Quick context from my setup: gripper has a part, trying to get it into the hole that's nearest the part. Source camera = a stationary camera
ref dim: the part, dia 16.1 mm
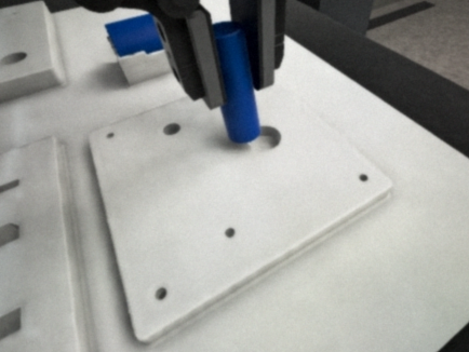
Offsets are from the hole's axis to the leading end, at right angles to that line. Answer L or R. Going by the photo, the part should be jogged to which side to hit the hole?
R
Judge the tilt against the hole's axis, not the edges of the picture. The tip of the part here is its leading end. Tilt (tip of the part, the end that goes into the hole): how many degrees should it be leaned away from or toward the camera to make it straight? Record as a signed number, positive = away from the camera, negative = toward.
4.9°
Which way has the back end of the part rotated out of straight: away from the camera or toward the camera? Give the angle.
Away from the camera, 4.9°
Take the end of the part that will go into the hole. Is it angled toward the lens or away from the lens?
Toward the lens
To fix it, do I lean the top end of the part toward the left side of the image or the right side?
Right side
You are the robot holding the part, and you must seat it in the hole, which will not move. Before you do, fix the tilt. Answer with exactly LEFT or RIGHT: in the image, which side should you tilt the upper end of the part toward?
RIGHT
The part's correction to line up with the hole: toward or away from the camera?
Away
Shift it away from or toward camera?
Away
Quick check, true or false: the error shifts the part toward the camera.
True
